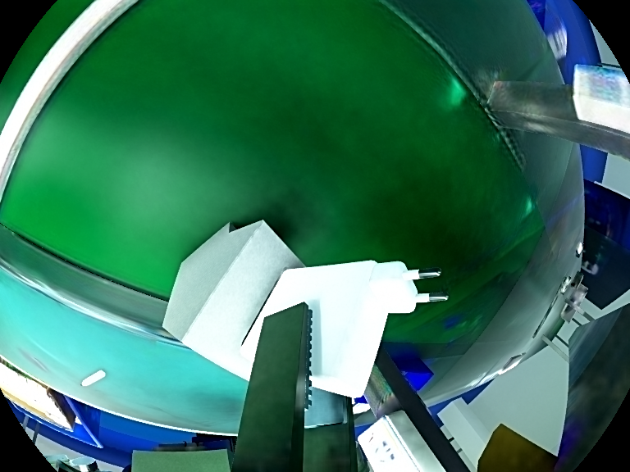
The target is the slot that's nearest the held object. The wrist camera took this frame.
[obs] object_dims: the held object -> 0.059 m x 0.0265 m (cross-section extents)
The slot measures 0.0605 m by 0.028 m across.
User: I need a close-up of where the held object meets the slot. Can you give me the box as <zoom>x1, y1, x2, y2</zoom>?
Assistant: <zoom>110, 142, 440, 472</zoom>
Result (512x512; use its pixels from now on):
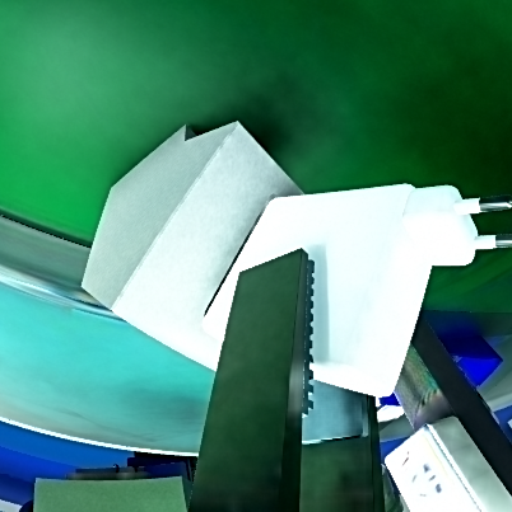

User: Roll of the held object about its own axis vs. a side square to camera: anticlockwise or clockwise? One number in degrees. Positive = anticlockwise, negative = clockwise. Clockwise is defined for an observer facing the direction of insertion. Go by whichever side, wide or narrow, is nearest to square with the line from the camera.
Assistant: -25

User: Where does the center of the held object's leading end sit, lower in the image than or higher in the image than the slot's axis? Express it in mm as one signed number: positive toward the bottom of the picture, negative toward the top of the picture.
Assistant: +2.6

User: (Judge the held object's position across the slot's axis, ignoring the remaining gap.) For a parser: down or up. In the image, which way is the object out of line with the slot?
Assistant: down

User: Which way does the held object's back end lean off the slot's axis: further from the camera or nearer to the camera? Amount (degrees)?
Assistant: 1° further

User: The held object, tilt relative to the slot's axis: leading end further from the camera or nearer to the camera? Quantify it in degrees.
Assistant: 1° nearer

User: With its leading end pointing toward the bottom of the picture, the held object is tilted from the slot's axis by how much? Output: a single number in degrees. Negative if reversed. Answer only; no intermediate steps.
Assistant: 0

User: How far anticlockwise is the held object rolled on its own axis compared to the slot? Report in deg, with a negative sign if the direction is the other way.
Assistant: -1

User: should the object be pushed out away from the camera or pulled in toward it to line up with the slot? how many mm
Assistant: pushed out away from the camera, 5.6 mm

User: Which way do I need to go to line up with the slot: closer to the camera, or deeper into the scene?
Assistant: Deeper into the scene.

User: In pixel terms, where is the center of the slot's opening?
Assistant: (262, 269)

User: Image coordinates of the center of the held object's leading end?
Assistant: (257, 275)

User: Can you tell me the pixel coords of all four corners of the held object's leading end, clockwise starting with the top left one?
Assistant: (270, 197), (305, 234), (246, 354), (197, 325)

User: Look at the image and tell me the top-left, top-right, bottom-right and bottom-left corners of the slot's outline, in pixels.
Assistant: (272, 190), (311, 228), (252, 349), (200, 318)

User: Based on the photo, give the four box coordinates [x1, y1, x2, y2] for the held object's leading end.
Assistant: [197, 197, 305, 354]

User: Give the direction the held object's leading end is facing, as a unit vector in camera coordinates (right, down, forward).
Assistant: [-0.75, 0.16, 0.64]

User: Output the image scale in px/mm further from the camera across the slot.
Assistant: 1.9

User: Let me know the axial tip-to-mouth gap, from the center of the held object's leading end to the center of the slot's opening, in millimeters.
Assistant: 4.7

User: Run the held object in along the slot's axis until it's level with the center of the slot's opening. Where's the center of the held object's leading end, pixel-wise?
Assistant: (250, 274)

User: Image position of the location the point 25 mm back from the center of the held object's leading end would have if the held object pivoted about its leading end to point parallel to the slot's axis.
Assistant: (304, 281)
